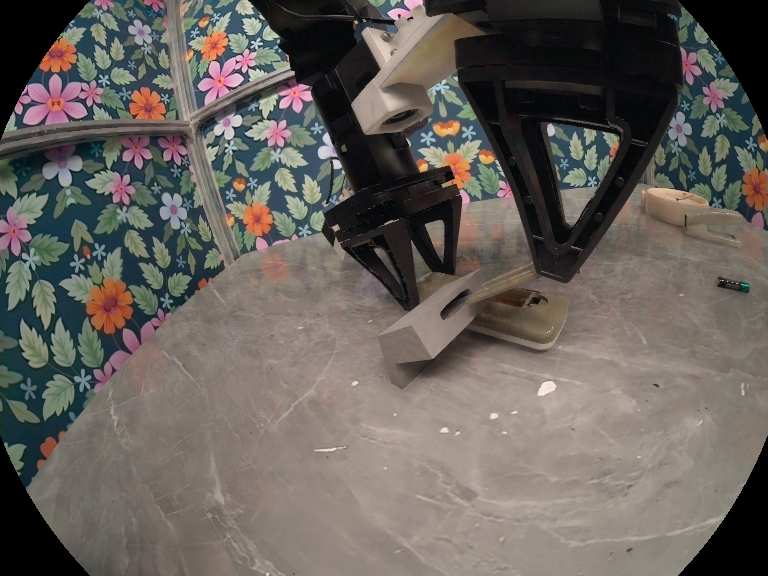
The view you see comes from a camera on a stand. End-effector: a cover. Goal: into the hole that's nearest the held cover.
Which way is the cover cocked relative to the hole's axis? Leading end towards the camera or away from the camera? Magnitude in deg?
5° towards
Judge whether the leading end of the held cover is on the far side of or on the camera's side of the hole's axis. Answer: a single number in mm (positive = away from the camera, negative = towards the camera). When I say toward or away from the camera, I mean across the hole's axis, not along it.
10.6
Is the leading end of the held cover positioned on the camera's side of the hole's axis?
No
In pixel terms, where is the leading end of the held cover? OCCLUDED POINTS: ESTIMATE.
(474, 294)
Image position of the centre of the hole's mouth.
(457, 303)
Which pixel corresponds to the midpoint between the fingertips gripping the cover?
(557, 263)
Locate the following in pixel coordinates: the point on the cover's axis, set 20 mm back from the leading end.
(504, 282)
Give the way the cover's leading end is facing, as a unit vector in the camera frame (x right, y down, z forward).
[-0.52, 0.30, 0.80]
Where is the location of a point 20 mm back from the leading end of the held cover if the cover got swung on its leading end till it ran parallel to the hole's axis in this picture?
(503, 282)
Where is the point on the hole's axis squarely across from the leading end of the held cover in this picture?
(462, 301)
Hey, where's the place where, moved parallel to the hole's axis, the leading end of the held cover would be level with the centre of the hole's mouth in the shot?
(469, 296)
